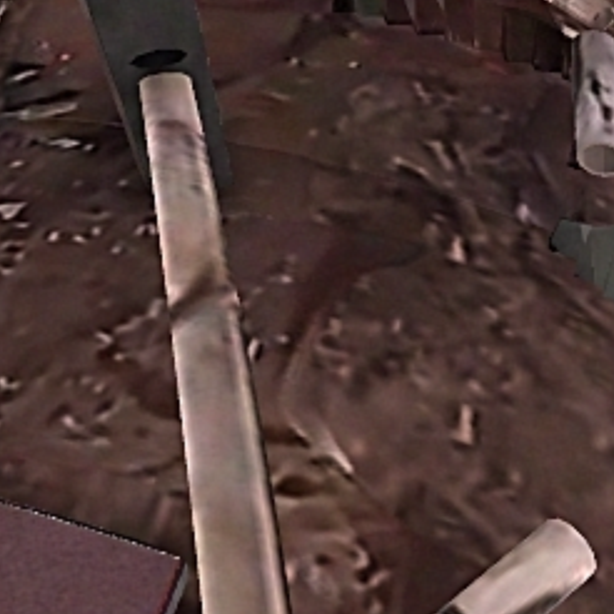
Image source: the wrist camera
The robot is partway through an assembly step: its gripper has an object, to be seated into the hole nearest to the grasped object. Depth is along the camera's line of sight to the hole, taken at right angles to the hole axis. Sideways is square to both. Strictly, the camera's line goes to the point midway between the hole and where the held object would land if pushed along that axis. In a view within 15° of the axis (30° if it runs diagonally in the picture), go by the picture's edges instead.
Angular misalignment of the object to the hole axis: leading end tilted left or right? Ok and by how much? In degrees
8° right
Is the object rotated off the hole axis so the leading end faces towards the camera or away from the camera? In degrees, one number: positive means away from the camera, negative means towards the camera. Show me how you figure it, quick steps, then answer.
Leading end at (164, 79)
50 mm back along its center line: (179, 163)
If it were straight, that would be at (222, 186)
The difference has a component of 33.0 px towards the camera
At about 2.63 px/mm, that's 33.0 / 2.63 = 12.5 mm
Its tail end leans asin(12.5 / 50) = 14° that way, so its leading end points away from the camera
Answer: +14
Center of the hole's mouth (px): (158, 58)
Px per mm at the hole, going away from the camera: 2.5
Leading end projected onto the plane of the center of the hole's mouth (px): (152, 59)
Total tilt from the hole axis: 16°
